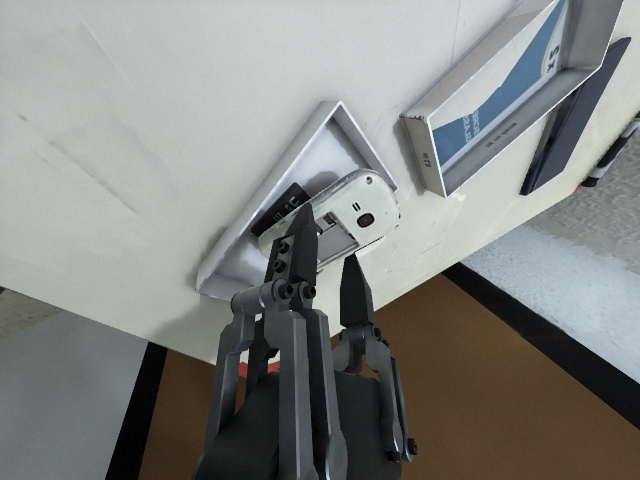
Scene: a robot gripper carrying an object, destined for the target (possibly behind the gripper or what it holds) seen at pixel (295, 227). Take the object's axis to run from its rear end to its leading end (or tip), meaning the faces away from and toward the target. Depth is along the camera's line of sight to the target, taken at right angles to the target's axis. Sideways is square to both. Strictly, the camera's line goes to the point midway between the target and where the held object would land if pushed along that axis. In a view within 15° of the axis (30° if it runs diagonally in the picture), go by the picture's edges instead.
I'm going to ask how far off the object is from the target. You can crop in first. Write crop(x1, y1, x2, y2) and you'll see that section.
crop(210, 90, 460, 340)
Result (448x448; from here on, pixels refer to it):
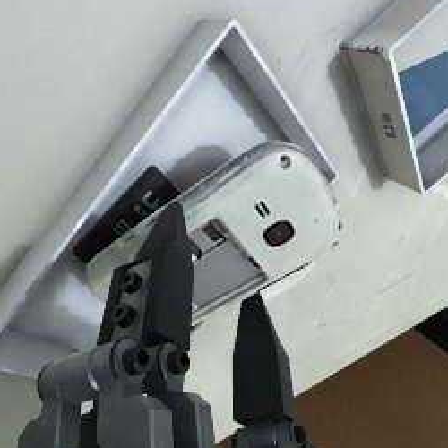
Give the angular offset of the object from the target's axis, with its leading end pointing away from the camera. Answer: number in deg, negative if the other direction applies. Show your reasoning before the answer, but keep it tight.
Leading end at [210, 243]
10 mm back along its center line: [214, 259]
If it were straight, that would be at [219, 256]
The difference has a component of 0.2 px farther from the camera
At about 1.78 px/mm, that's 0.2 / 1.78 = 0.1 mm
Its rear end leans asin(0.1 / 10) = 1° that way, so its leading end points closer to the camera
Answer: -1
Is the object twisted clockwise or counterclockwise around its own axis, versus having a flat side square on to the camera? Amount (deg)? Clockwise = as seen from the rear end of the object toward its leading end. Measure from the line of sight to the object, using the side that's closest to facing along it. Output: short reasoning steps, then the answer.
Across its leading end, its midline runs from [123, 298] to [318, 176]
Square to the camera, that would run from [98, 273] to [325, 213]
So it's rolled about 22° counterclockwise
Answer: counterclockwise, 22°
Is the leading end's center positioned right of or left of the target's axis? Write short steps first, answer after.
Leading end at [210, 243], target at [153, 246]
Gap along the axis ≈ 18.1 mm
Pushed straight on, it lands at [194, 225]
Its miss has a component of 46.4 px right
Scale that way ≈ 2.11 px/mm
Offset = 46.4 / 2.11 = 22.0 mm
Answer: right
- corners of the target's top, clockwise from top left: [69, 255], [159, 167], [223, 238], [148, 306]
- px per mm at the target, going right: 2.1
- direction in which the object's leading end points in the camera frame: [-0.14, -0.69, 0.71]
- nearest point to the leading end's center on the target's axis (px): [164, 267]
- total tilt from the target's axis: 16°
